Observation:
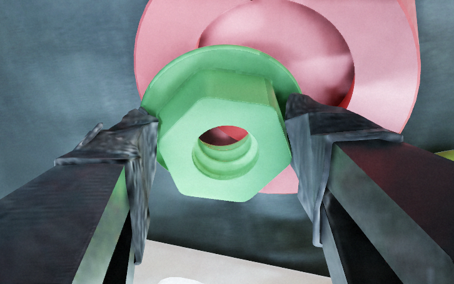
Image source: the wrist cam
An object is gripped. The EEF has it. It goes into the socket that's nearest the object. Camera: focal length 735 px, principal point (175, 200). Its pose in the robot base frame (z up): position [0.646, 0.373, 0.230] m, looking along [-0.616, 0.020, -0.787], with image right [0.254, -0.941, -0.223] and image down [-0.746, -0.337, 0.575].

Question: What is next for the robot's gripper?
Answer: Swing the object's tail end 14° to the left, pivoting on its leading end. Shift the object 7.5 mm to the right and 5.1 mm nearer to the camera. Then push it straight in.
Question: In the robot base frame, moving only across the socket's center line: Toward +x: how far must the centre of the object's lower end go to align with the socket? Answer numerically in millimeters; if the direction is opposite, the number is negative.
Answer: 5.5
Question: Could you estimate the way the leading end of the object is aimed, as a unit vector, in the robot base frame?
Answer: [0.00, 0.24, -0.97]
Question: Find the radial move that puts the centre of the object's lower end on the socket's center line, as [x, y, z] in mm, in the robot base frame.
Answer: [5.5, -7.3, 0.0]
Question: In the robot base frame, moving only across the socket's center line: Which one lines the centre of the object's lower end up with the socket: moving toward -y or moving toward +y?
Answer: -y
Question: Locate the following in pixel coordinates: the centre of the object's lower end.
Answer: (221, 116)
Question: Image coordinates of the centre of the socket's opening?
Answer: (270, 78)
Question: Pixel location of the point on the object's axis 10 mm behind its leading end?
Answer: (224, 144)
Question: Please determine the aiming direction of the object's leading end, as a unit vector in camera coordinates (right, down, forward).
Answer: [-0.01, -0.64, 0.77]
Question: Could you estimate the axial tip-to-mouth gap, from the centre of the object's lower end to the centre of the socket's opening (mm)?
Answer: 13.0 mm
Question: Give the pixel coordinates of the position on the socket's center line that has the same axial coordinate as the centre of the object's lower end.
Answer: (262, 106)
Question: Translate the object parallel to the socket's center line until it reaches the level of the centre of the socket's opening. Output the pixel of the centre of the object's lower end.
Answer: (231, 88)
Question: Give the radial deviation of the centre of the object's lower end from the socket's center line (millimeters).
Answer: 9.1 mm
